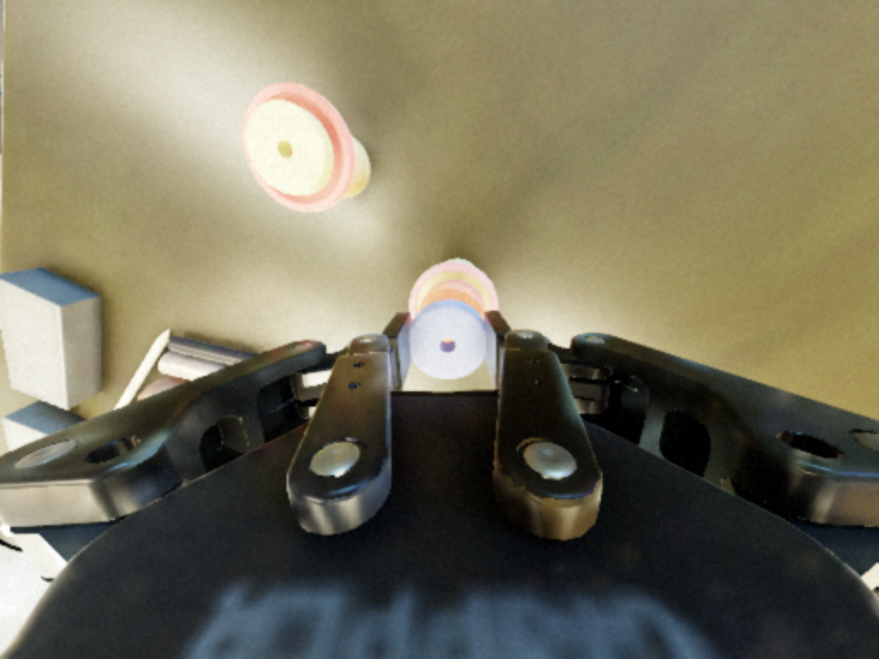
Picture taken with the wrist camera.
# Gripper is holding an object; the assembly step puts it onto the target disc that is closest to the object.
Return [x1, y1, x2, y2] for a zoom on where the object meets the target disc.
[360, 240, 540, 420]
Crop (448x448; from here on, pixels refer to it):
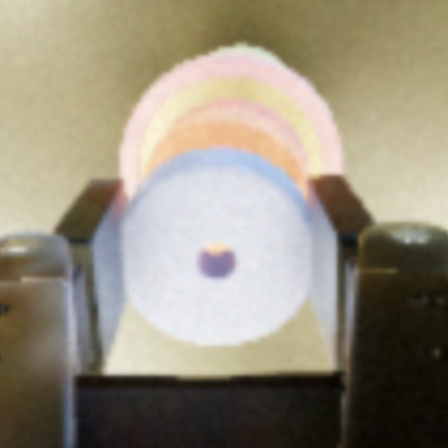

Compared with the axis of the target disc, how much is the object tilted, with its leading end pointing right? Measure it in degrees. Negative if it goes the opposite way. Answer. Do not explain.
-3

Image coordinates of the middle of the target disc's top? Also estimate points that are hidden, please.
(223, 204)

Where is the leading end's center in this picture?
(217, 236)

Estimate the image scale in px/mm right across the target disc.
4.7

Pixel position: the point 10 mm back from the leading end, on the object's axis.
(217, 259)

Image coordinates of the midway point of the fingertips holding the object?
(216, 228)

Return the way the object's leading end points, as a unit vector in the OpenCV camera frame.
[0.02, -0.40, 0.91]

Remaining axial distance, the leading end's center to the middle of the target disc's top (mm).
15.6 mm

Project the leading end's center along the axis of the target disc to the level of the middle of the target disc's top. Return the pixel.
(221, 204)
